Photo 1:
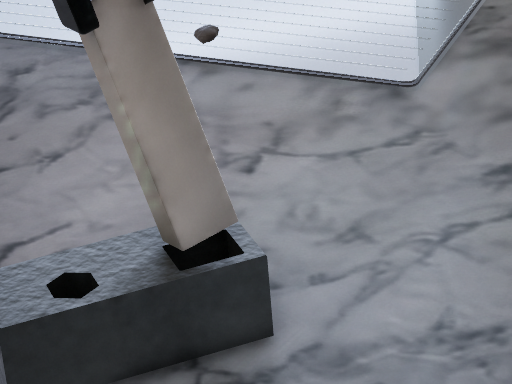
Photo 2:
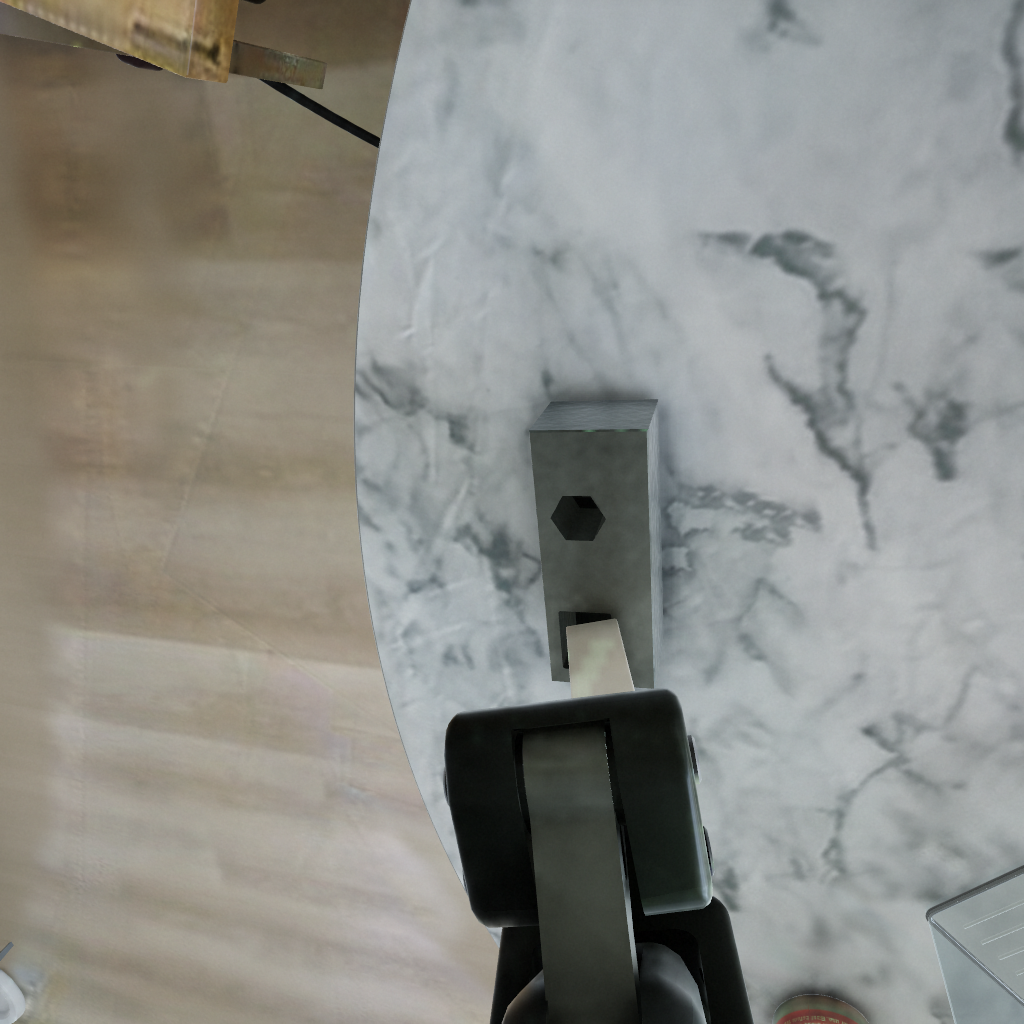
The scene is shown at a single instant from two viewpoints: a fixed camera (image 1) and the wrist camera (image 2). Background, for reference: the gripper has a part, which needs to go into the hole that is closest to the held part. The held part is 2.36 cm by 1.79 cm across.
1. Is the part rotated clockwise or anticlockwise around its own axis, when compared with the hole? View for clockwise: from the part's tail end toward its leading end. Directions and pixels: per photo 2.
Anticlockwise
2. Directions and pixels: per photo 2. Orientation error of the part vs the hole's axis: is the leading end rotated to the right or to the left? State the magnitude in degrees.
9 degrees left
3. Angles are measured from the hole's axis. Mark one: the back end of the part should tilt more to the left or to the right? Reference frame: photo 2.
left
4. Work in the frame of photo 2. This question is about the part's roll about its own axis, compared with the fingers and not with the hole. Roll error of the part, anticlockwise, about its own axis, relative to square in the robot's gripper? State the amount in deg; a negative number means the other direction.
1
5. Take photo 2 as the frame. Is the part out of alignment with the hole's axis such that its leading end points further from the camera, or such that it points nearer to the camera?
Further
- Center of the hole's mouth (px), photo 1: (203, 249)
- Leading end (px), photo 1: (201, 231)
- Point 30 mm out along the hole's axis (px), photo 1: (195, 175)
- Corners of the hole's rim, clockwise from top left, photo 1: (161, 246), (225, 228), (244, 253), (179, 271)
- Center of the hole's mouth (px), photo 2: (586, 641)
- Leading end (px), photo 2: (596, 653)
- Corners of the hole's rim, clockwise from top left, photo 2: (558, 610), (611, 613), (614, 672), (563, 668)
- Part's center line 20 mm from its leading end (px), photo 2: (600, 676)
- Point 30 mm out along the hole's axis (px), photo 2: (570, 692)
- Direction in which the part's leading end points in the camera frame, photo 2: [0.04, -0.21, 0.98]
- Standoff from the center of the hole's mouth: 4.7 mm
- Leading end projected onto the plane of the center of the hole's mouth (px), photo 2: (598, 645)
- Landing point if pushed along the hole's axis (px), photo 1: (202, 243)
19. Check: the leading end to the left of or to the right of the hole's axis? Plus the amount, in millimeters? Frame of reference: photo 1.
0.1 mm left
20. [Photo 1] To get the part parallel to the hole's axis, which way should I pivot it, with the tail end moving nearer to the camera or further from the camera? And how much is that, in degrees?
10 degrees nearer
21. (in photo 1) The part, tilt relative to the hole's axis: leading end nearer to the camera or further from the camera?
Nearer
